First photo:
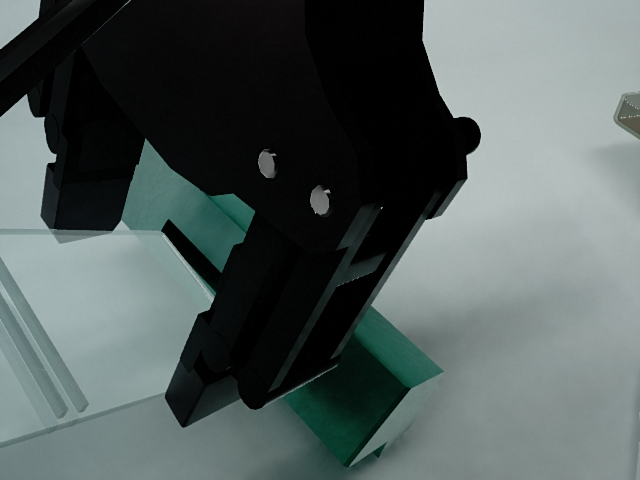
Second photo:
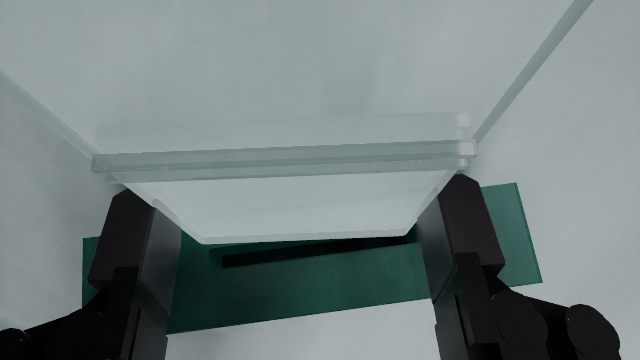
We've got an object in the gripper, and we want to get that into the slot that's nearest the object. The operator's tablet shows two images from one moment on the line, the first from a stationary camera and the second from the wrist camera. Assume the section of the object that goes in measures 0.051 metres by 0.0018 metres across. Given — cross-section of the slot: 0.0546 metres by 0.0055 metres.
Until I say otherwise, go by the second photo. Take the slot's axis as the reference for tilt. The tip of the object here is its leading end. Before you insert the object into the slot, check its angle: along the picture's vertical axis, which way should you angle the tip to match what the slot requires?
Up
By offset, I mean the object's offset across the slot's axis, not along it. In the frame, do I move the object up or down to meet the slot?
down
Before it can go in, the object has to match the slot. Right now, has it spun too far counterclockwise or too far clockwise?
clockwise
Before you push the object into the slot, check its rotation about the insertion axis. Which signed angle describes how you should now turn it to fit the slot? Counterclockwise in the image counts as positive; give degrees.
+5°
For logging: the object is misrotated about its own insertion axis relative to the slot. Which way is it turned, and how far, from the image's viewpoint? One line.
clockwise 5 degrees
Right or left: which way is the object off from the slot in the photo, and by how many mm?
Left, 3 mm
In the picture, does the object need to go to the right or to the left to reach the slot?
It needs to go to the right.
